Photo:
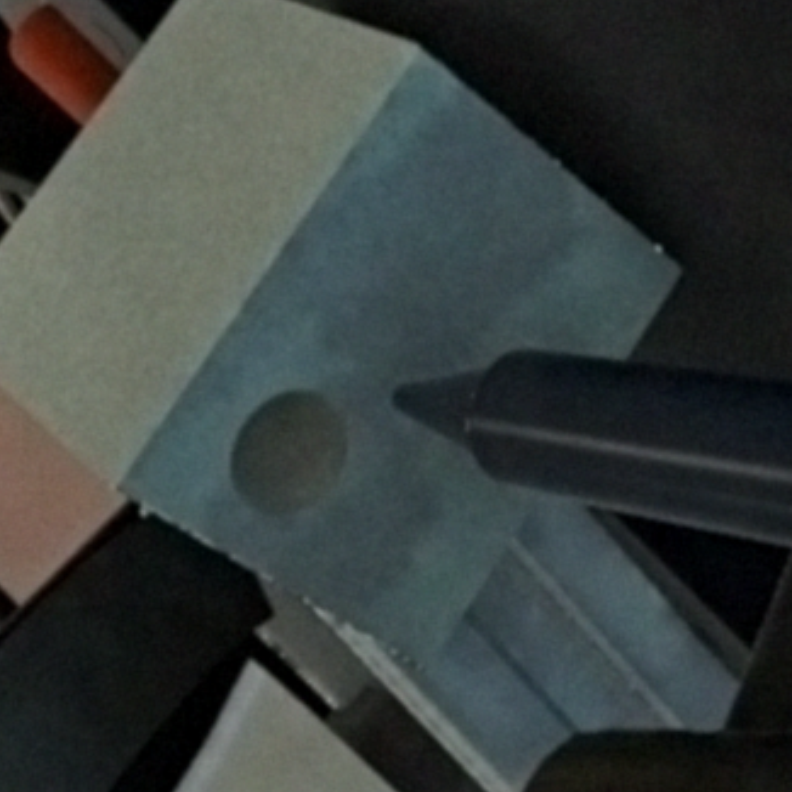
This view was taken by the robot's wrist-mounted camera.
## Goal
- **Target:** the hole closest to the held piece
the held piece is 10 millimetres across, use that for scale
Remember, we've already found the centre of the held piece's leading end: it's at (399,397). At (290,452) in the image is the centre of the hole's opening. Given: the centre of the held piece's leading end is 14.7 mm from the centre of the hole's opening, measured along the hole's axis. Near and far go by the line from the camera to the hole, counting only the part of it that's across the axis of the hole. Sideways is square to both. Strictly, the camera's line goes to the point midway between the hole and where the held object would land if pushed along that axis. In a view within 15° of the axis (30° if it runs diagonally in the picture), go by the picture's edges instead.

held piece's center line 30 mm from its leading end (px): (674,442)
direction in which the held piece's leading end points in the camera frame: [-0.69, 0.04, 0.73]
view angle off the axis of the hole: 34 degrees
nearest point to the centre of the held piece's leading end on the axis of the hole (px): (376,515)
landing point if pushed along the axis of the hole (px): (312,342)

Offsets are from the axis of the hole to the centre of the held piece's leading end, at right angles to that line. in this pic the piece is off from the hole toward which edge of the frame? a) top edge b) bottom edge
a

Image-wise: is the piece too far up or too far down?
Too far up

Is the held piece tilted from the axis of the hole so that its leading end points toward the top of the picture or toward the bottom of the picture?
down
